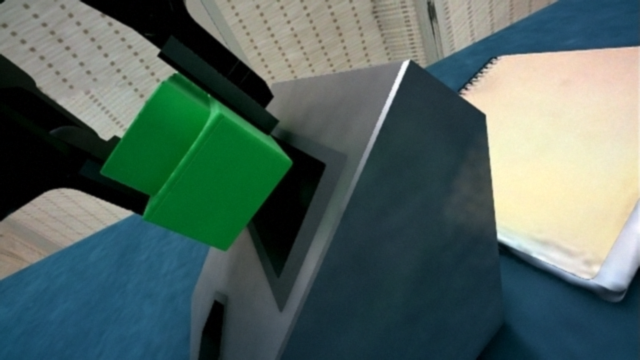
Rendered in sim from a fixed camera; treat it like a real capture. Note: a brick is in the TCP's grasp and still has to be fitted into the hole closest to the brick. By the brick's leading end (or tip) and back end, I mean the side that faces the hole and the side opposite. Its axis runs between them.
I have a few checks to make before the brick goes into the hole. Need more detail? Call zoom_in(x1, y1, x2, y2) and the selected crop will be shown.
zoom_in(120, 40, 410, 330)
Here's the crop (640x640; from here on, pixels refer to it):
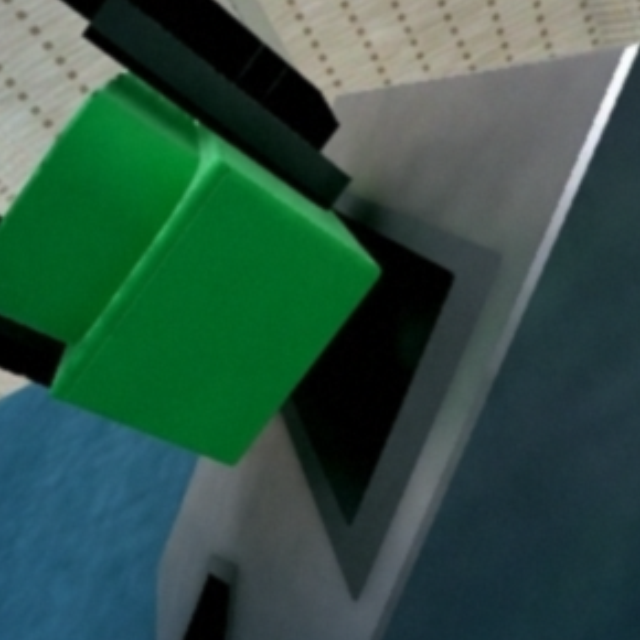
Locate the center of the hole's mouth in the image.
(334, 323)
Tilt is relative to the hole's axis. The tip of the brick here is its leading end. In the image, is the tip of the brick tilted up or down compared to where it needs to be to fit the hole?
down
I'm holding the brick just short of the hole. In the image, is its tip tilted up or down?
Down
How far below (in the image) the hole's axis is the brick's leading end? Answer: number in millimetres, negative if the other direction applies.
-3.4
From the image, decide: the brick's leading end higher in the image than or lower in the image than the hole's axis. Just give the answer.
higher
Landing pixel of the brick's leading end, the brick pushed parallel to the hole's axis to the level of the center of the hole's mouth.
(323, 298)
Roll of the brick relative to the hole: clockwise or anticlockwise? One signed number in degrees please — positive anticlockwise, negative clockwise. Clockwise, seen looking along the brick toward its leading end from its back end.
-7
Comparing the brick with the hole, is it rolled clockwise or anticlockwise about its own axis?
clockwise
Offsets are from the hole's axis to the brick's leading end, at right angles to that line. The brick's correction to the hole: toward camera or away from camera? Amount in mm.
Toward camera, 9.6 mm.
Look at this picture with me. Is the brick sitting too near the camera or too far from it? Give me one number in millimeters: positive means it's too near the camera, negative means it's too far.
-9.6 mm
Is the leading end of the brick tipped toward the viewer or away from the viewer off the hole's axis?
away
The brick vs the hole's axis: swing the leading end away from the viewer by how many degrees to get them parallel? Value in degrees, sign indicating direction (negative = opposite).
-6
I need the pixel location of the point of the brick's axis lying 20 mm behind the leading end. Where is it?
(161, 216)
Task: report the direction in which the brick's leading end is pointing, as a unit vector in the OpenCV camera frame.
[0.70, 0.48, 0.53]
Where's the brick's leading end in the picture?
(273, 282)
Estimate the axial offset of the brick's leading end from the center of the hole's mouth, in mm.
9.2 mm
